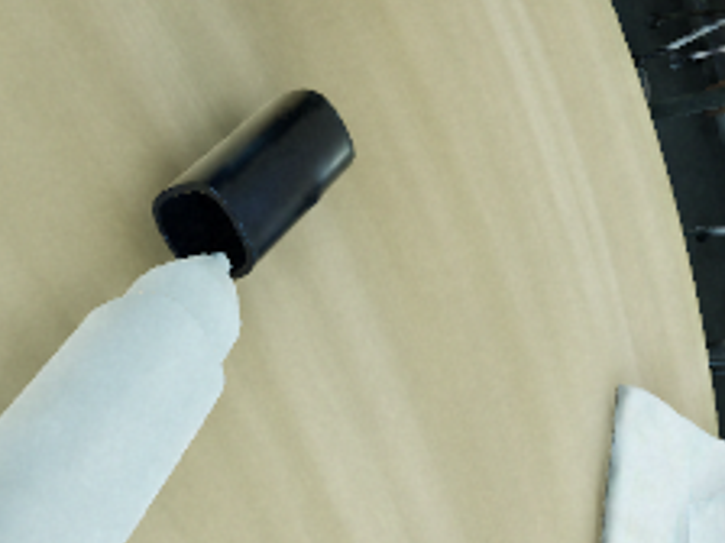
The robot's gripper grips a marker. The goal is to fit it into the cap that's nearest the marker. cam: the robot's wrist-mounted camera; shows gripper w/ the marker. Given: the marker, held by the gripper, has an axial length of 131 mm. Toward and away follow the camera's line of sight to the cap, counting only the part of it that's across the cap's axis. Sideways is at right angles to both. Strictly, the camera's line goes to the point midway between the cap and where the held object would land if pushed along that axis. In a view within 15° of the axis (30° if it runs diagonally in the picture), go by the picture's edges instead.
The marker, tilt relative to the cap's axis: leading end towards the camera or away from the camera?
away

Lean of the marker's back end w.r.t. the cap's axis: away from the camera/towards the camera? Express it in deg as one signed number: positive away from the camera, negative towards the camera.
-14

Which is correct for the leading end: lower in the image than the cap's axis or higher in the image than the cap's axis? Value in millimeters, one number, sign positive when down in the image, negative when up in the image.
4.9

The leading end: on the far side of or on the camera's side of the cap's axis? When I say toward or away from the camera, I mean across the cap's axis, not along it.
camera's side

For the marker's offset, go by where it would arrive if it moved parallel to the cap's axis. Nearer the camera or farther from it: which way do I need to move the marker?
Farther from it.

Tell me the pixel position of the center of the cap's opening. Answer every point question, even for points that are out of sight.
(201, 235)

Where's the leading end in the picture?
(221, 259)

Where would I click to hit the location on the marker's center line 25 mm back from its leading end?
(153, 354)

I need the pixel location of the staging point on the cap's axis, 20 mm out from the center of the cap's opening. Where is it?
(121, 307)

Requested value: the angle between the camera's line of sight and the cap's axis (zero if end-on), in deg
51

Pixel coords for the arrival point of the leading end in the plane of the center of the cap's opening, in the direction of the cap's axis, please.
(234, 247)

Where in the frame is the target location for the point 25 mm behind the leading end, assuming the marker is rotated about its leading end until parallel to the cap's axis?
(116, 358)

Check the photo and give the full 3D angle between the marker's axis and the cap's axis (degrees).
16
